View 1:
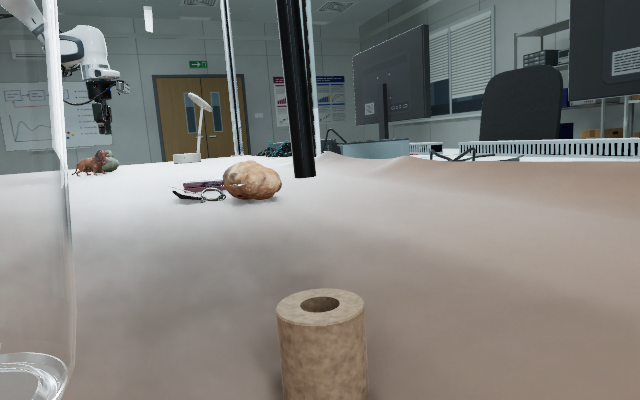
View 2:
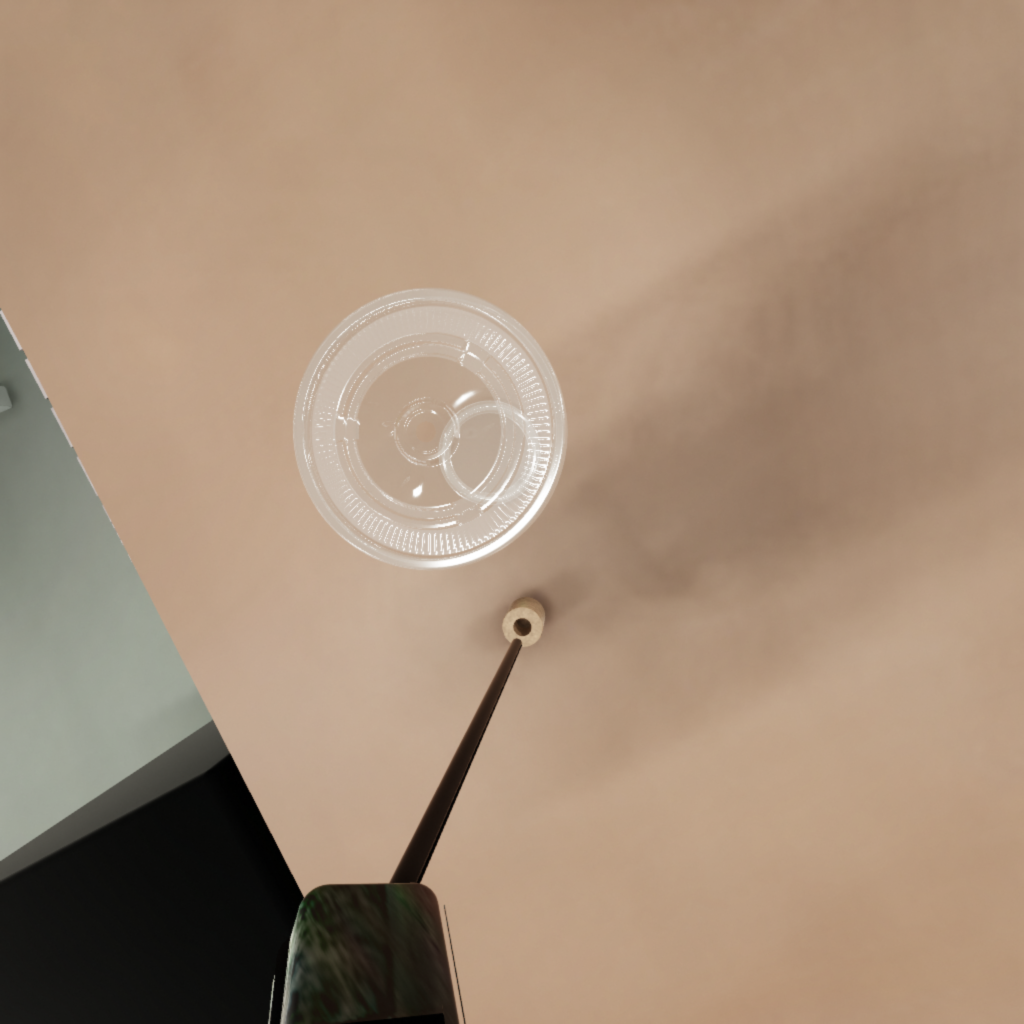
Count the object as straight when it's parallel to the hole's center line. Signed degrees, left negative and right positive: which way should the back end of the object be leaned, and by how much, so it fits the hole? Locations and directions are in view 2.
+2°

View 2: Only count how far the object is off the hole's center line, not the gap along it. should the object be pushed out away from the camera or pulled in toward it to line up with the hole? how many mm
pushed out away from the camera, 1.7 mm
